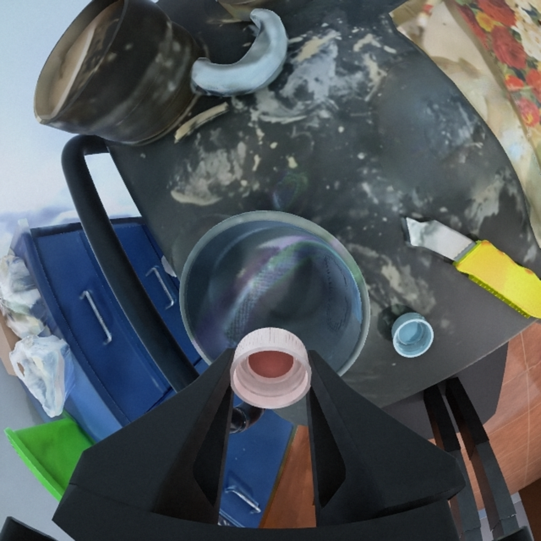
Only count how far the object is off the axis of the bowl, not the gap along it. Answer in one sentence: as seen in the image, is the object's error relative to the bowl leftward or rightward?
Its error is rightward.

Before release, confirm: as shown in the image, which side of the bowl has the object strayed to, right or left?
Right

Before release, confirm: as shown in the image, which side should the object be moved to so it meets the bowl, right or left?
Left

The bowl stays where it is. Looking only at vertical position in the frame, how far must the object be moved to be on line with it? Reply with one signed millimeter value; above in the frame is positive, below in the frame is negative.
+5 mm

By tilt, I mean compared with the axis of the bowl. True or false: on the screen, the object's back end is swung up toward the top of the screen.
False

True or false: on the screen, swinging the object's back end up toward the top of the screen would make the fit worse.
False

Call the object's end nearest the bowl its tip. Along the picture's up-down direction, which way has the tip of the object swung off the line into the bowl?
Upward

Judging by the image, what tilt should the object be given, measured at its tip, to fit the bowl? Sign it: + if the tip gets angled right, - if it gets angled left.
15°
